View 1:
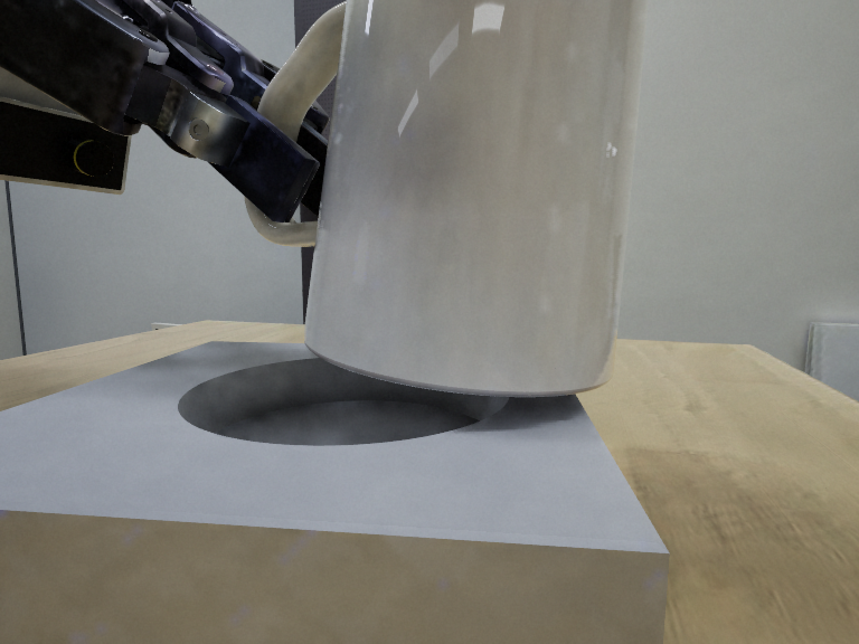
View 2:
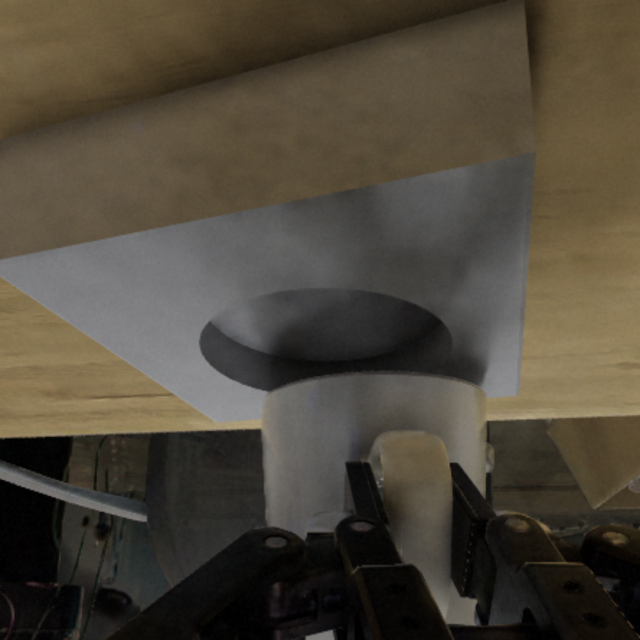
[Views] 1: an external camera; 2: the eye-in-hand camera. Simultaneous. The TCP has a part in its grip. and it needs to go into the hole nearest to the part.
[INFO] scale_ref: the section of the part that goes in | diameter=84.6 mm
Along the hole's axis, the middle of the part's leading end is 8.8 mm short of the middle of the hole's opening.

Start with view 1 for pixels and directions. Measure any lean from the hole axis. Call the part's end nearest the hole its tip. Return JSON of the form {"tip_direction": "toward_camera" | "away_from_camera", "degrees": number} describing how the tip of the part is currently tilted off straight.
{"tip_direction": "away_from_camera", "degrees": 2}

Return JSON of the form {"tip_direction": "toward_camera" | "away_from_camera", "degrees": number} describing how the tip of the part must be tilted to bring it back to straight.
{"tip_direction": "toward_camera", "degrees": 2}
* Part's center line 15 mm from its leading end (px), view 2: (372, 442)
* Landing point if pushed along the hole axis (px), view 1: (455, 381)
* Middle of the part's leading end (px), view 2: (371, 403)
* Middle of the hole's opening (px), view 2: (325, 354)

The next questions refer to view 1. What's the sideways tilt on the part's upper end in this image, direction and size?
Right, 6°

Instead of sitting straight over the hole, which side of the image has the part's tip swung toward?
Left

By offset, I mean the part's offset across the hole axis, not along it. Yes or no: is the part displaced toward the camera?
No

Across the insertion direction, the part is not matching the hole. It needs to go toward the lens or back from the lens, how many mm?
Toward the lens, 5.5 mm.
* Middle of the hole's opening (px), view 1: (351, 387)

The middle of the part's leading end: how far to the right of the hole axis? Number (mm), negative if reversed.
29.2

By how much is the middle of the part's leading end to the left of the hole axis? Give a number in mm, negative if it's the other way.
-29.2
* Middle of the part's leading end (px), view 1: (456, 351)
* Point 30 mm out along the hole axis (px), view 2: (324, 438)
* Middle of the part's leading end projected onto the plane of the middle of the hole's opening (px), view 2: (371, 380)
